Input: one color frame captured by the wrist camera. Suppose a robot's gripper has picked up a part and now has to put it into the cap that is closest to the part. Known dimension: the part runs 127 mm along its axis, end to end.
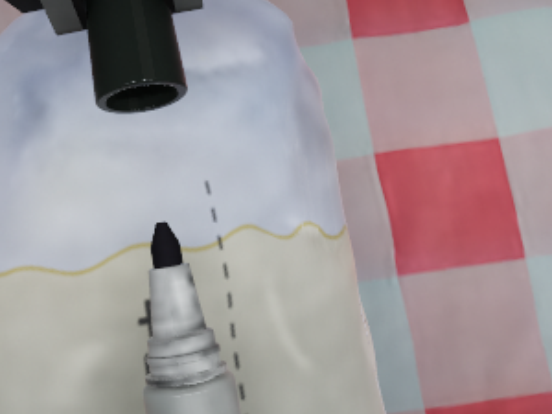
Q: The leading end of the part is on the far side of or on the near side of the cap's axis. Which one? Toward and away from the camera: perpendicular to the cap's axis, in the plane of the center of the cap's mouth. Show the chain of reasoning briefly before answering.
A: Leading end at x=161, y=222, cap at x=142, y=98
Gap along the axis ≈ 21.9 mm
Pushed straight in, it lands at x=141, y=101
Its miss has a component of 2.9 px to the far side
Scale that way ≈ 1.81 px/mm
Offset = 2.9 / 1.81 = 1.6 mm
Answer: far side
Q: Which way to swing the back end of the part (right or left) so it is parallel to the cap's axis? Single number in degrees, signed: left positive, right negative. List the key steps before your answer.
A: Leading end at x=161, y=222
30 mm back along its center line: x=191, y=400
If it were straight, that would be at x=191, y=403
The difference has a component of 0.7 px right
At about 6.11 px/mm, that's 0.7 / 6.11 = 0.1 mm
Its back end leans asin(0.1 / 30) = 0° that way
Answer: 0
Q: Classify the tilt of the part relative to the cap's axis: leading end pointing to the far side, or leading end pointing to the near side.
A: near side
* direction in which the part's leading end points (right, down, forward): [-0.17, -0.98, 0.09]
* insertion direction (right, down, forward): [-0.17, -0.94, 0.29]
